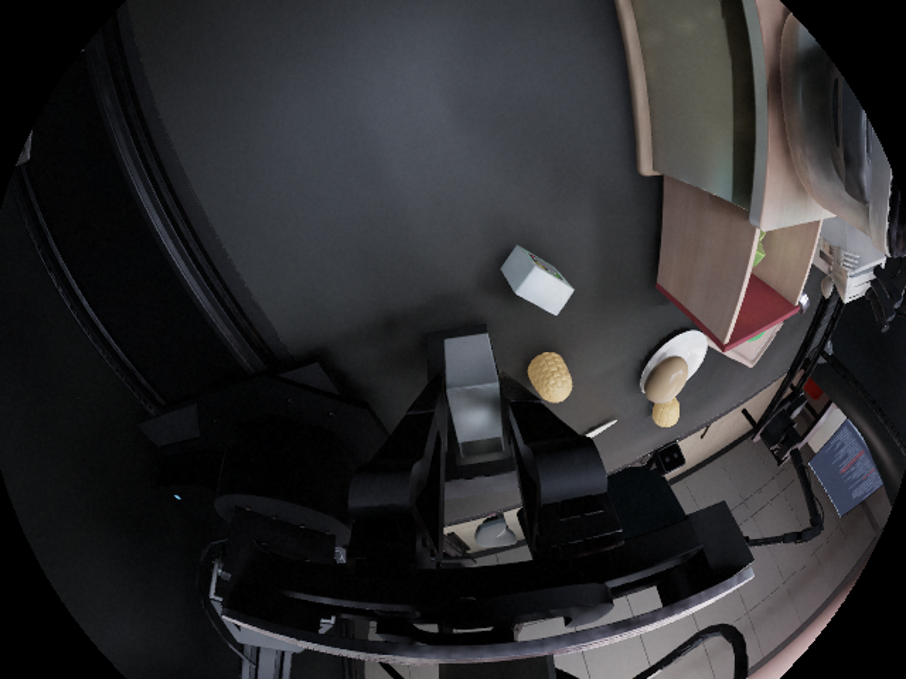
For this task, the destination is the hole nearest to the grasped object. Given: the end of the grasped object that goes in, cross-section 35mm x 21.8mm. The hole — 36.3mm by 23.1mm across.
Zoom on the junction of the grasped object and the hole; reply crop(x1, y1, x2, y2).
crop(420, 330, 590, 500)
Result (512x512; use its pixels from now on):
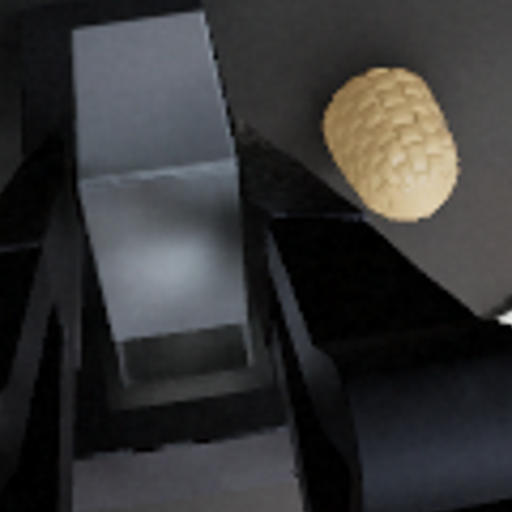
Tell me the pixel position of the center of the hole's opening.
(176, 291)
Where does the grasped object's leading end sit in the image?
(170, 251)
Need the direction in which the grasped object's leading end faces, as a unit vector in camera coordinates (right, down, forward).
[0.14, 0.79, 0.59]
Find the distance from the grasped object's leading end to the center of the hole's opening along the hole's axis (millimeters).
13.7 mm
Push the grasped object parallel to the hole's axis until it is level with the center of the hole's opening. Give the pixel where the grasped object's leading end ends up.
(176, 298)
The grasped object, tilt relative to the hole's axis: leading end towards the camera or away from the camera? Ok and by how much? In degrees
towards, 2°
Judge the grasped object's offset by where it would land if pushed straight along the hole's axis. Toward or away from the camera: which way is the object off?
Toward the camera
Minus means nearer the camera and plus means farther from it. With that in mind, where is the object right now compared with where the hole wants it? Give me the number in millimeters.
-1.5 mm
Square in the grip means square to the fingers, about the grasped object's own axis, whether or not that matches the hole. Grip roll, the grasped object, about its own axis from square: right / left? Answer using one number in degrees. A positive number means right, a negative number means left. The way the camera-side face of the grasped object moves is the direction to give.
+1
